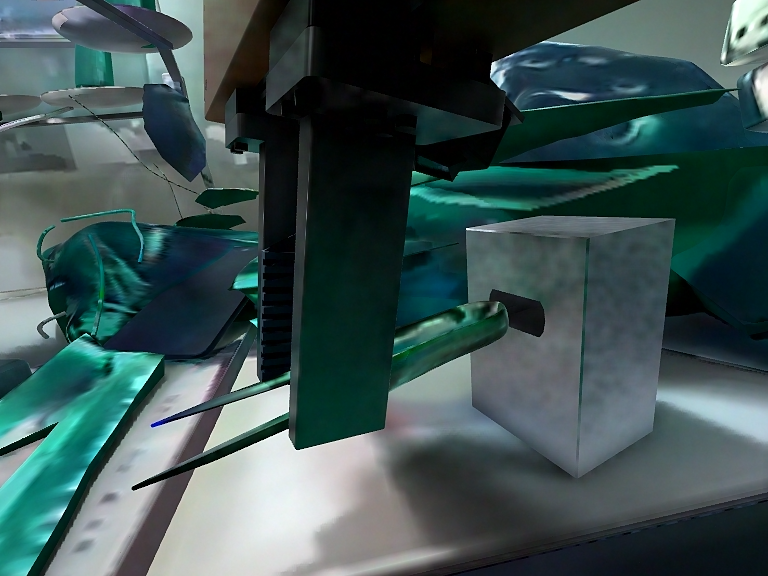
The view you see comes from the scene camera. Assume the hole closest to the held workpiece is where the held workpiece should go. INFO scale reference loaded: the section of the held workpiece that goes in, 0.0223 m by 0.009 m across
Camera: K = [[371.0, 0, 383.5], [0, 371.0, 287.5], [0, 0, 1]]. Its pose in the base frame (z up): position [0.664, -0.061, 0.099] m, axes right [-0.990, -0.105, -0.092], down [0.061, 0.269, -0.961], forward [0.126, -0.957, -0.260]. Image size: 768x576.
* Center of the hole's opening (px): (514, 311)
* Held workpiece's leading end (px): (502, 312)
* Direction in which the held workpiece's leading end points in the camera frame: [0.88, -0.27, 0.39]
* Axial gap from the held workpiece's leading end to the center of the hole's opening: 3.1 mm
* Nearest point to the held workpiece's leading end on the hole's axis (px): (508, 313)
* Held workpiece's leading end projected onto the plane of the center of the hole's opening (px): (508, 310)
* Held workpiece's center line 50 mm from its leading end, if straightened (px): (379, 350)
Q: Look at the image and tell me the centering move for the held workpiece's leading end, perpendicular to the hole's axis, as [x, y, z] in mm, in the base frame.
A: [-1.5, 2.3, 0.3]
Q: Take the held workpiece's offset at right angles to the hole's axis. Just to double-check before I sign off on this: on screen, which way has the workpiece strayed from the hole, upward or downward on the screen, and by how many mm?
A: Upward, 1.0 mm
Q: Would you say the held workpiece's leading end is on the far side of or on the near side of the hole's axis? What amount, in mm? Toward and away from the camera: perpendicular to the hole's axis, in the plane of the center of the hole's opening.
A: Far side, 2.6 mm
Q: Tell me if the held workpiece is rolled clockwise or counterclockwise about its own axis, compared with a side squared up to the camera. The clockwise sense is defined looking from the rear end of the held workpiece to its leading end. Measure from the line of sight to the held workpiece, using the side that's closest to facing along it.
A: Clockwise
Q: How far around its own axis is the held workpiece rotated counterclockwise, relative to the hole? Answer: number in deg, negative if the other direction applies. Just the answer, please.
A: 0
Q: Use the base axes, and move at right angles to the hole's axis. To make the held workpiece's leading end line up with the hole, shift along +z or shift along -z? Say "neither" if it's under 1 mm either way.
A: neither
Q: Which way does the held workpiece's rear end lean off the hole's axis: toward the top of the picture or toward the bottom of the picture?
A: Down
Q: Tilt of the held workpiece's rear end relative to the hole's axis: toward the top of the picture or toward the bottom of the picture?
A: Down
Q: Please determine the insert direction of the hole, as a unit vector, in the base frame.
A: [-0.83, -0.55, 0.00]
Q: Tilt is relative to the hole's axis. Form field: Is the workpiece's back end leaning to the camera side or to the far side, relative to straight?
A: The back end leans 3° to the far side.
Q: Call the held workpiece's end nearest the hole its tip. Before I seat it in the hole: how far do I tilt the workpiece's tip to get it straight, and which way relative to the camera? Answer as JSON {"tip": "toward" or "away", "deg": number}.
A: {"tip": "away", "deg": 3}
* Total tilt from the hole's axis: 5°
